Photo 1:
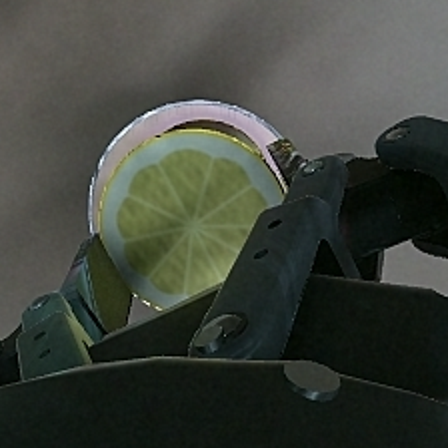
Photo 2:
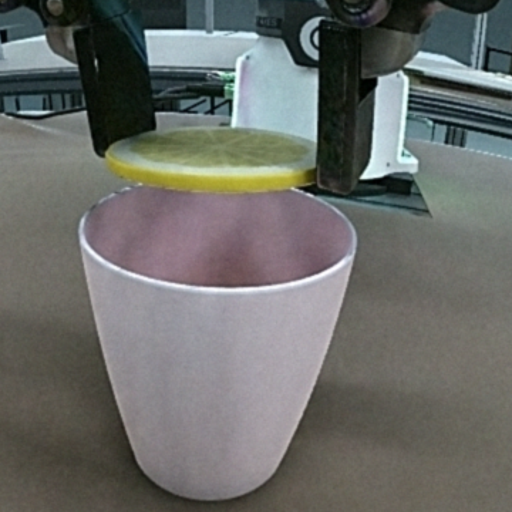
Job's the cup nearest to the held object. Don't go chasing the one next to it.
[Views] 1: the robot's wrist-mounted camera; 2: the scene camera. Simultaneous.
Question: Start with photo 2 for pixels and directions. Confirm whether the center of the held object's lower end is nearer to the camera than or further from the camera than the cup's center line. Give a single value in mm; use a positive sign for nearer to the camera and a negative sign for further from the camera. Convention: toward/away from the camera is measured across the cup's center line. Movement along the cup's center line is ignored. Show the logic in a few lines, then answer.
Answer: Photo 2: leading end at [219, 160], cup at [218, 219]
Photo 1: leading end at [193, 223], cup at [198, 213]
Let g be the gap along the axis, d the offset away from photo 2's camera, and s the offset to the right in photo 2
s ≈ -0.2 mm
In photo 2 it looks 15.5 mm out along the axis: 0.92 g + 0.39 d = 15.5
In photo 1 it looks -0.7 mm across the axis (right is positive): -0.92 d + 0.38 s = -0.7
Solving: g = 16.6 mm, d = 0.7 mm
Final answer: -0.7

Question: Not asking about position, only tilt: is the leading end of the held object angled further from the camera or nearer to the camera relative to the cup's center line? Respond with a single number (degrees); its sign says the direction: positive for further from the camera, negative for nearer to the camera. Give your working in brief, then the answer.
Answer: If it were straight, the held object would be seen about 73° from end-on
It's seen about 76° from end-on
Its rear end leans 76 - 73 = 3° further from the camera, so its leading end points nearer to the camera
Final answer: -3

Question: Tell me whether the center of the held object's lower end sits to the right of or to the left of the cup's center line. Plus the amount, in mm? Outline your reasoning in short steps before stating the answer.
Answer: Leading end at [219, 160], cup at [218, 219]
Gap along the axis ≈ 16.5 mm
Pushed straight in, it lands at [217, 218]
Its miss has a component of 0.7 px to the left
Scale that way ≈ 3.73 px/mm
Offset = 0.7 / 3.73 = 0.2 mm
Final answer: Left, 0.2 mm
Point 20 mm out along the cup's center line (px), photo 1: [195, 227]
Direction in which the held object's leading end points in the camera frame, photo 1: [0.17, -0.09, 0.98]
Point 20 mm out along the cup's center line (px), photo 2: [220, 148]
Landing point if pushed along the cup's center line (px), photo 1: [196, 212]
